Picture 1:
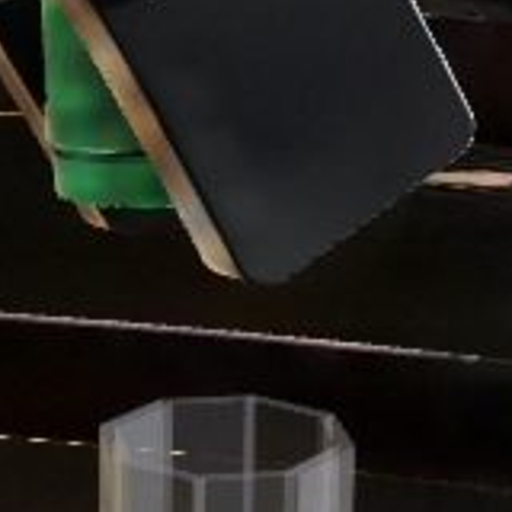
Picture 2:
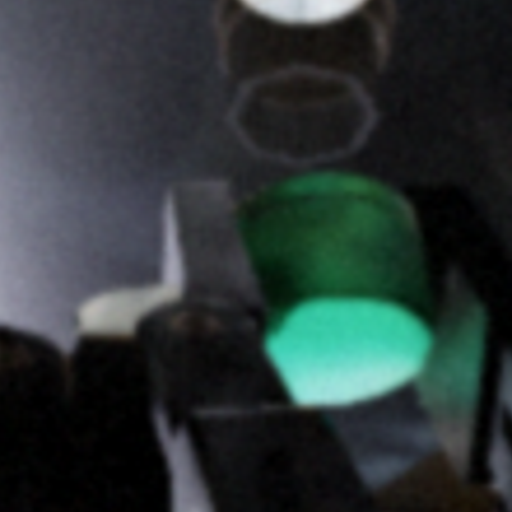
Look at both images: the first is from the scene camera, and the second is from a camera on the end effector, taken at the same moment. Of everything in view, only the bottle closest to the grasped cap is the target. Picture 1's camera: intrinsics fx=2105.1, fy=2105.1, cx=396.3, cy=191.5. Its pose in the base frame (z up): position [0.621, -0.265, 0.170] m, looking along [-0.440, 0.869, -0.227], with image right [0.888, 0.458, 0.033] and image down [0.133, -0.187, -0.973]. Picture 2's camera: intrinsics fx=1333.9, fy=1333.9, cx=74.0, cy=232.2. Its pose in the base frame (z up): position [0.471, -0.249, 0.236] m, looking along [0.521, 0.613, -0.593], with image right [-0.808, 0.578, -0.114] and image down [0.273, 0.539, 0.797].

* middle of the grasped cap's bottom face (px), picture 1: x=216, y=183
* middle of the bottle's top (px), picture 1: x=227, y=436
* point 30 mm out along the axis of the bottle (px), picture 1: x=233, y=67
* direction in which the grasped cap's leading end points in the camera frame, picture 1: [0.05, 0.99, 0.14]
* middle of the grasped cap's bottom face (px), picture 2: x=315, y=237
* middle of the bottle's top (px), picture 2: x=300, y=117
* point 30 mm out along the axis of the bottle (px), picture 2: x=297, y=299
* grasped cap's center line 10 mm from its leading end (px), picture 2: x=324, y=301
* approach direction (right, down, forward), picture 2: [0.11, -0.80, 0.59]
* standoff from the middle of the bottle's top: 20.4 mm
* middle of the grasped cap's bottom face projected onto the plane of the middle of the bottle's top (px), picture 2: x=316, y=117
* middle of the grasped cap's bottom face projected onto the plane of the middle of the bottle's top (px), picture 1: x=213, y=428
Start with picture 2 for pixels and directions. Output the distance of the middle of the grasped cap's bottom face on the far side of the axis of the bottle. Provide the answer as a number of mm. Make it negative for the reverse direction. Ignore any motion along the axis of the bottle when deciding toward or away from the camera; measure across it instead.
-0.1
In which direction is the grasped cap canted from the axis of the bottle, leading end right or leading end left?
left
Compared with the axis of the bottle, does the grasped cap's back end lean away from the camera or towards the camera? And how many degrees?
1° towards
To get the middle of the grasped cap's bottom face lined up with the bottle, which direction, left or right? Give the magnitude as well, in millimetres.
2.1 mm left
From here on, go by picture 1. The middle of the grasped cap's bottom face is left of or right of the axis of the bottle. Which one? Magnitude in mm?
1.1 mm left
